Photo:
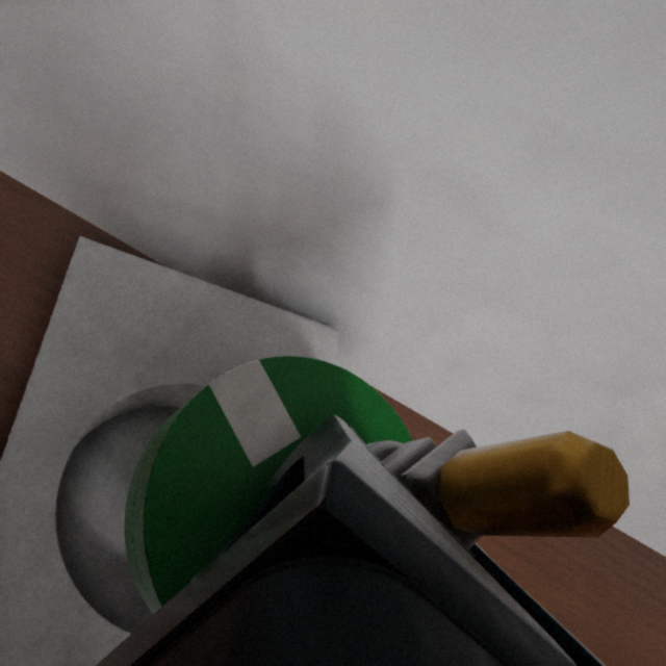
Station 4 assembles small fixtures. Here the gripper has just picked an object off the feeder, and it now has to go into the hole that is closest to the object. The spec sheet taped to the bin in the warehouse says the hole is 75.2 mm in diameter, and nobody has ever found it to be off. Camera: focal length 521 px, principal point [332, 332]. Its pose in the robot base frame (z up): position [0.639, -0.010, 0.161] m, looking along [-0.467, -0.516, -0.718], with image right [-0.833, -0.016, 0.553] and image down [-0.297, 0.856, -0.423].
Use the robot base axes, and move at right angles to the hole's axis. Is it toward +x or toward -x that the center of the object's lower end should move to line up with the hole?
+x
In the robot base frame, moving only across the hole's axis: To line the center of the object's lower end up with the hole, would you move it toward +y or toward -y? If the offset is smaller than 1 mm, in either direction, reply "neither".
-y
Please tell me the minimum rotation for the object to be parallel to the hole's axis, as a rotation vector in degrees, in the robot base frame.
[9, -5, 0]
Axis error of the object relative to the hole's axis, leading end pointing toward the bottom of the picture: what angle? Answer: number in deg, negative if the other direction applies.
-5
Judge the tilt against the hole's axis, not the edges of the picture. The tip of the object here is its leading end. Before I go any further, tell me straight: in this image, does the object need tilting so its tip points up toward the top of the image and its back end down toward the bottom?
No
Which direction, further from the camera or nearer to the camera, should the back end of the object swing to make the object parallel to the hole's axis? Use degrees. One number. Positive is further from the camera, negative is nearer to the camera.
9
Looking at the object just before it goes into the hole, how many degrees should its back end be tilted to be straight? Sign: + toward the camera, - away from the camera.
-9°
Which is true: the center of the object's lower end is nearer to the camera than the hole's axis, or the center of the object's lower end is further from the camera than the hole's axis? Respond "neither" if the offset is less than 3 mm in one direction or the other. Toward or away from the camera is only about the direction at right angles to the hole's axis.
Further
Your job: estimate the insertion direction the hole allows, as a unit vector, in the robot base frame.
[0.00, 0.00, -1.00]
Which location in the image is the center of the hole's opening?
[193, 499]
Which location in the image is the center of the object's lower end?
[263, 508]
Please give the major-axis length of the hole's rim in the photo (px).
259
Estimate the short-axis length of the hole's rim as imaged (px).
241
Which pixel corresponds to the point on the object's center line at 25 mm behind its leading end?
[301, 505]
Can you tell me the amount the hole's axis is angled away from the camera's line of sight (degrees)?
22
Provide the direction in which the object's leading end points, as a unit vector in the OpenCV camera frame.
[-0.47, 0.31, 0.83]
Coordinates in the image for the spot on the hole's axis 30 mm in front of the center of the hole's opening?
[233, 477]
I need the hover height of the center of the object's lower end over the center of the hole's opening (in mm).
25
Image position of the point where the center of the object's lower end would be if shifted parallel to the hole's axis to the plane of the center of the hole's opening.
[226, 523]
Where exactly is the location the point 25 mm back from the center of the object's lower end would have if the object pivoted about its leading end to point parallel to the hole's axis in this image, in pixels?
[310, 490]
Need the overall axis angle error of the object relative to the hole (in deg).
10
